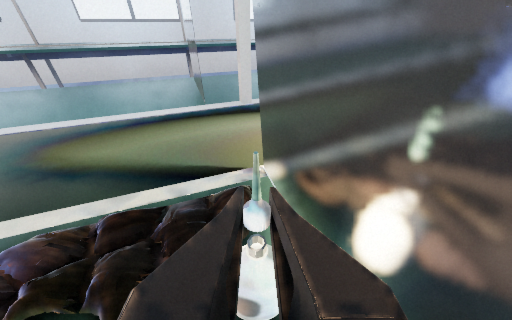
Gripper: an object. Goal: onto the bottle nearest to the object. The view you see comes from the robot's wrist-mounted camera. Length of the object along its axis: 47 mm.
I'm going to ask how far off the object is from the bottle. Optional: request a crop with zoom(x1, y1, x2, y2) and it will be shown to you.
zoom(210, 160, 320, 270)
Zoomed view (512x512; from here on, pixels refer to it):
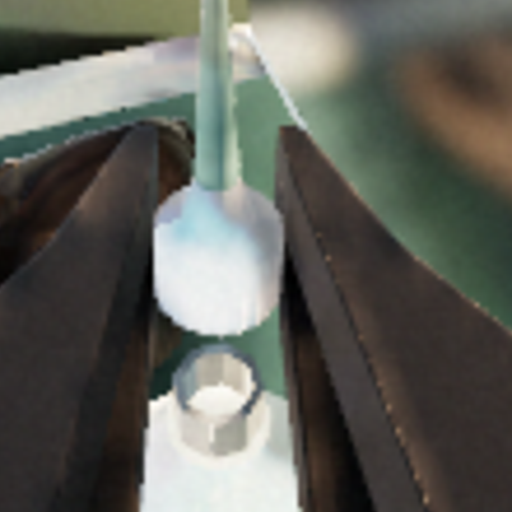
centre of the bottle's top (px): (217, 383)
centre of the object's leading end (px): (218, 281)
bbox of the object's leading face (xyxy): [153, 231, 283, 338]
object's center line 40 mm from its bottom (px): (214, 21)
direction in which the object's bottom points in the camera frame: [0.01, 0.83, 0.56]
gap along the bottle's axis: 17.4 mm
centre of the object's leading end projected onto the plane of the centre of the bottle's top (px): (219, 365)
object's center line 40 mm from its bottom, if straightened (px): (216, 21)
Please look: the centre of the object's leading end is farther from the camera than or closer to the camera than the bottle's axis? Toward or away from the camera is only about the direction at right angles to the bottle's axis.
farther
